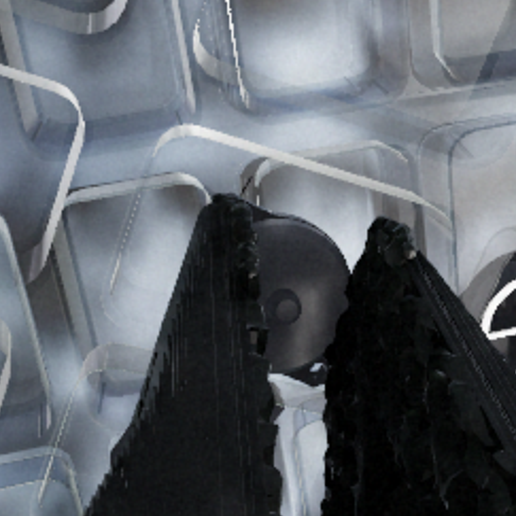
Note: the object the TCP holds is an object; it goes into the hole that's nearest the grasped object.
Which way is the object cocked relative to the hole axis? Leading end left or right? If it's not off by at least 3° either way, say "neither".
Left
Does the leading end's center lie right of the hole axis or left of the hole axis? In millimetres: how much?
2.9 mm left
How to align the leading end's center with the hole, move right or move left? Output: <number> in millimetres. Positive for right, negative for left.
2.9
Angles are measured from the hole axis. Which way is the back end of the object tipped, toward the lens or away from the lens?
Toward the lens
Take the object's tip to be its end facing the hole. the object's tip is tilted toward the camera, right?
no
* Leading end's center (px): (271, 288)
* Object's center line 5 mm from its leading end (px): (279, 300)
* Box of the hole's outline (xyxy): [96, 124, 471, 389]
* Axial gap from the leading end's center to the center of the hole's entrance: 4.5 mm
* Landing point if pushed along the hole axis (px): (265, 272)
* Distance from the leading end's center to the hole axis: 2.9 mm
